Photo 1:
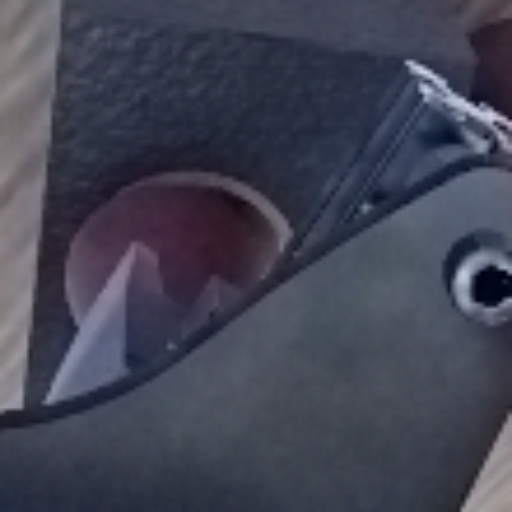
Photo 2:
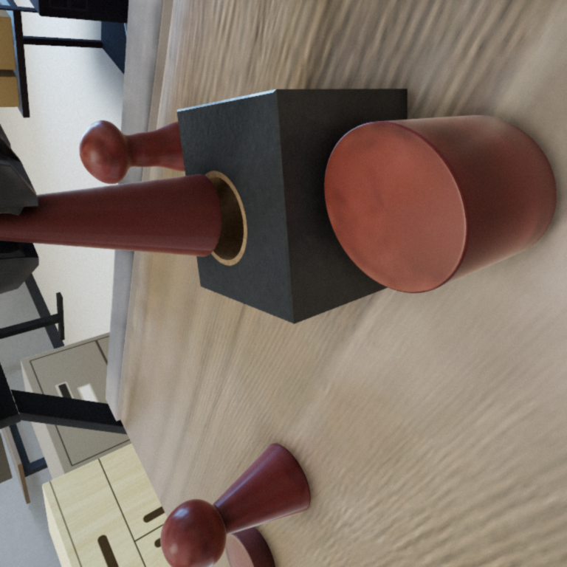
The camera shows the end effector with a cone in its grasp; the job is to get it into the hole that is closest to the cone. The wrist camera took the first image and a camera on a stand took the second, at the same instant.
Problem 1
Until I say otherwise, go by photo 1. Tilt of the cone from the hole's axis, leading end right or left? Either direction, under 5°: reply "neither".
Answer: neither

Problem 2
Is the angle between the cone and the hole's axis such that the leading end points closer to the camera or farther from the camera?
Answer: Farther

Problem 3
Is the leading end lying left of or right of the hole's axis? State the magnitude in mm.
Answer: Left, 3.0 mm

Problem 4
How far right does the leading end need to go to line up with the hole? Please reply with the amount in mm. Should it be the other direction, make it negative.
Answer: +3.0

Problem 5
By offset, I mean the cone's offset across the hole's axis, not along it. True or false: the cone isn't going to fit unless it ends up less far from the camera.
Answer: False

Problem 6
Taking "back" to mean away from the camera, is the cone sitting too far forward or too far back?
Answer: too far forward

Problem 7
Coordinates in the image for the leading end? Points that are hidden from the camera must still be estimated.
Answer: (164, 277)

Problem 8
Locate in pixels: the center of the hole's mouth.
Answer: (188, 274)

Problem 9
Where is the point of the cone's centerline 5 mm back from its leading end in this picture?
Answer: (165, 290)

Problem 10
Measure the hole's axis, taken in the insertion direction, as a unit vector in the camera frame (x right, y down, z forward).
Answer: [-0.10, -0.46, 0.88]

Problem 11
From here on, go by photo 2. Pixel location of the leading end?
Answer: (201, 215)

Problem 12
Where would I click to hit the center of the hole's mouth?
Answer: (219, 219)

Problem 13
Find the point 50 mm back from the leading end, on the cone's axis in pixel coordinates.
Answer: (15, 219)

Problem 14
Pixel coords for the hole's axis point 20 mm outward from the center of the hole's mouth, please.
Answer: (159, 231)

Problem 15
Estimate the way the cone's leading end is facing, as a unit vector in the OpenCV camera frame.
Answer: [0.79, -0.11, 0.61]

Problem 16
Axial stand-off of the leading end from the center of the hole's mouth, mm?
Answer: 4.4 mm

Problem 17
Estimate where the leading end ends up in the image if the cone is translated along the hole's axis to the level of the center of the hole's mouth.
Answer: (213, 213)

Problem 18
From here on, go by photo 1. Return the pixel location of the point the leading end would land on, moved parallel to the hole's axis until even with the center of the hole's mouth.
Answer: (163, 261)
